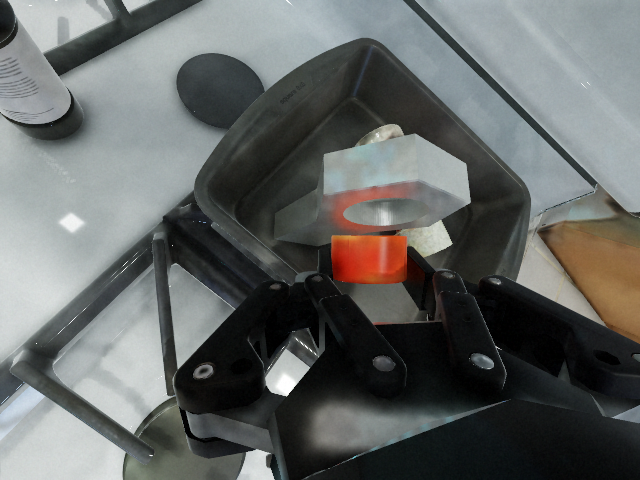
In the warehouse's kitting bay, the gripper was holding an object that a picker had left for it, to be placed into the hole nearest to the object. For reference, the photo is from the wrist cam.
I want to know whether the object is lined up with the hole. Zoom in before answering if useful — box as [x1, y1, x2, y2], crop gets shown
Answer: [330, 130, 540, 340]
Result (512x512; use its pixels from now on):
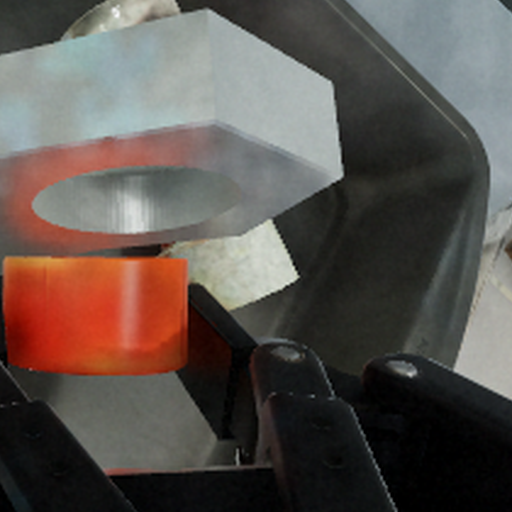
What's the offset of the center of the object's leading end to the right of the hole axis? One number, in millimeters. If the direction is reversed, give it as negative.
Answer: -9.2
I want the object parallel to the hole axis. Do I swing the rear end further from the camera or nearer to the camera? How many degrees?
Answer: 14.5 degrees nearer
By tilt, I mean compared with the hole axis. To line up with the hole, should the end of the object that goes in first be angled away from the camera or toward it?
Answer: away
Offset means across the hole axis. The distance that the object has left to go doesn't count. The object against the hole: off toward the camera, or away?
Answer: away
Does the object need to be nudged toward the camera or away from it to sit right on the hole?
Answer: Toward it
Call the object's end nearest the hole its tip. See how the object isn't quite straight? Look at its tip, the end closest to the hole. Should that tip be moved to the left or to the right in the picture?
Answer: Left
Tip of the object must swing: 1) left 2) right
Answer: 1
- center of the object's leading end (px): [94, 257]
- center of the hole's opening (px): [133, 204]
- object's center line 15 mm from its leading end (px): [93, 320]
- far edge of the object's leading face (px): [97, 257]
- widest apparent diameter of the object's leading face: 184 px
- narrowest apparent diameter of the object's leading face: 2 px
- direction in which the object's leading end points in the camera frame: [0.01, -1.00, -0.02]
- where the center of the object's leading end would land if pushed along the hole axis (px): [93, 225]
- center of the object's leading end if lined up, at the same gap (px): [135, 239]
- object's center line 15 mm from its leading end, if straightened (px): [95, 320]
